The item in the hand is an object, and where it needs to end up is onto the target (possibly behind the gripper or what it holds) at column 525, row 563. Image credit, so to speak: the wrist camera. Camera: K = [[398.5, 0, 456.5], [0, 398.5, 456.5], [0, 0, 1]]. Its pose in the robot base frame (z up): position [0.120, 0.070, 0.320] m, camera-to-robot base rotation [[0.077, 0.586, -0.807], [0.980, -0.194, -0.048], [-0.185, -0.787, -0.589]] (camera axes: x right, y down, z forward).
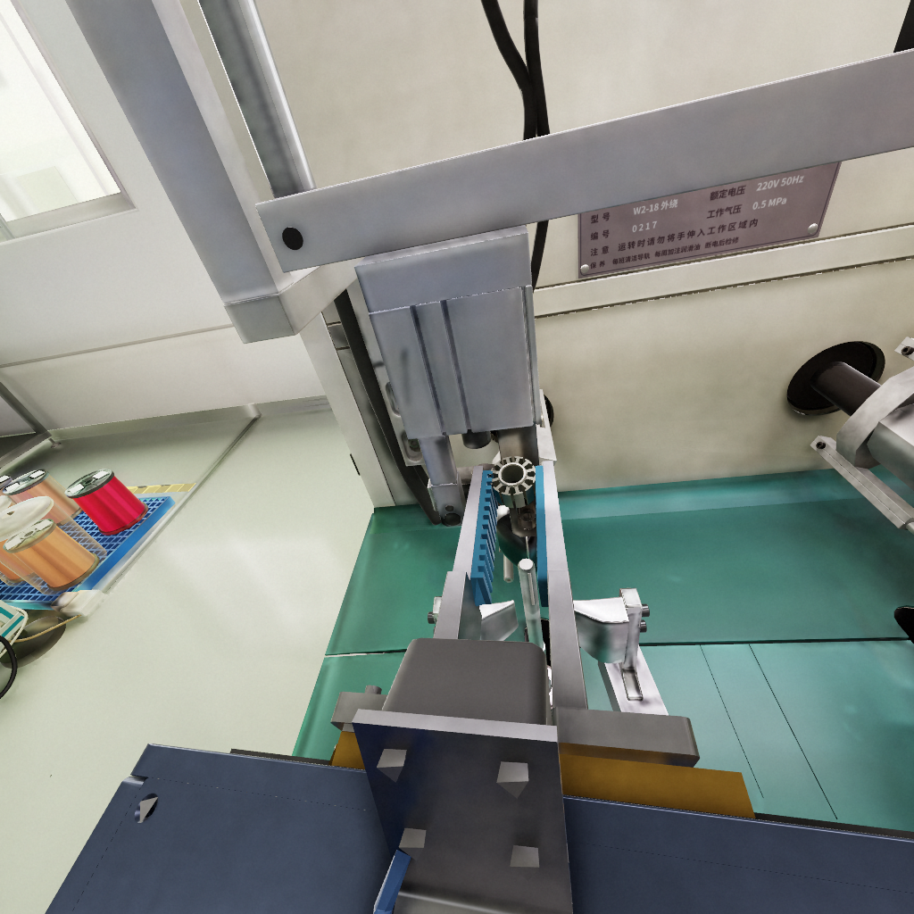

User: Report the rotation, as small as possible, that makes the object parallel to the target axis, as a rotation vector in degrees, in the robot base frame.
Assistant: [-4, -15, 0]
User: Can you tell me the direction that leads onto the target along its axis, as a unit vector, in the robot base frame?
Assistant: [0.00, 0.00, -1.00]
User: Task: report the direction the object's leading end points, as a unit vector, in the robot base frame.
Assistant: [-0.26, 0.07, -0.96]
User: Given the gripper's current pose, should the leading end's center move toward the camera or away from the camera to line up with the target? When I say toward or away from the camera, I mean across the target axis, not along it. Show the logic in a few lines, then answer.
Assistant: Leading end at (515, 489), target at (525, 563)
Gap along the axis ≈ 38.7 mm
Pushed straight on, it lands at (524, 553)
Its miss has a component of 10.8 px away from the camera
Scale that way ≈ 1.83 px/mm
Offset = 10.8 / 1.83 = 5.9 mm
=> toward
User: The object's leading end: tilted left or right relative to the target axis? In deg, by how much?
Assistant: right, 3°
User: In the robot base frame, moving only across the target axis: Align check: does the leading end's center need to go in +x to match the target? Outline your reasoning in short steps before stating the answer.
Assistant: Move right ≈ 0.2 mm, along [0.11, 0.99, 0.00]
Move away from the camera ≈ -5.9 mm, along [-0.99, 0.11, 0.00]
x: 0.2 × 0.11 + -5.9 × -0.99 = 5.9 mm
=> yes
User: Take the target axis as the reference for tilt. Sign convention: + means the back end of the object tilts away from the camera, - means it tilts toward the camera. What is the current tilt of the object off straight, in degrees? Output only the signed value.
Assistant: -15
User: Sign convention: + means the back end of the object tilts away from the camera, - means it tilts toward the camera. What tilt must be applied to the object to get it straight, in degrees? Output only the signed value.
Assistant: +15
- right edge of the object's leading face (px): (538, 486)
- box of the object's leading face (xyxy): [493, 471, 538, 509]
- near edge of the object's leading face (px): (518, 509)
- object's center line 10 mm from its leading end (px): (512, 475)
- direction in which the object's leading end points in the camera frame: [0.23, 0.59, 0.77]
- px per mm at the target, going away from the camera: 1.9
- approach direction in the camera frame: [0.18, 0.79, 0.59]
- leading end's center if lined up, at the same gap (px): (517, 500)
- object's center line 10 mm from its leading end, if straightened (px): (513, 470)
